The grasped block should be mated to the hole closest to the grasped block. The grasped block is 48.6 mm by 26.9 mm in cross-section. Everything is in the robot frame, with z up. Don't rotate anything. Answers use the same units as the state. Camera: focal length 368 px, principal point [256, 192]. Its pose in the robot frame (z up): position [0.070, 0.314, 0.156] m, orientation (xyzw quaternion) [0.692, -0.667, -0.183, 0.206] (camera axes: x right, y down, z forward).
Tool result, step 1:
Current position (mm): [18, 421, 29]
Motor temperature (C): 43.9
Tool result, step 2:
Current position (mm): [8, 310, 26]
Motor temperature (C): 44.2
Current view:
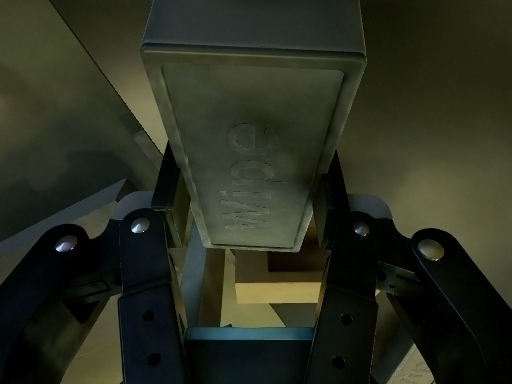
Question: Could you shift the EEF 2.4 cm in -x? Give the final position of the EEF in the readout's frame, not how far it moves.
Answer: [-16, 310, 26]
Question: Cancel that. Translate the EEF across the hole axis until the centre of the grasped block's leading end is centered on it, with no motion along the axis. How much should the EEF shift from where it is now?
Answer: [2, -34, -1]
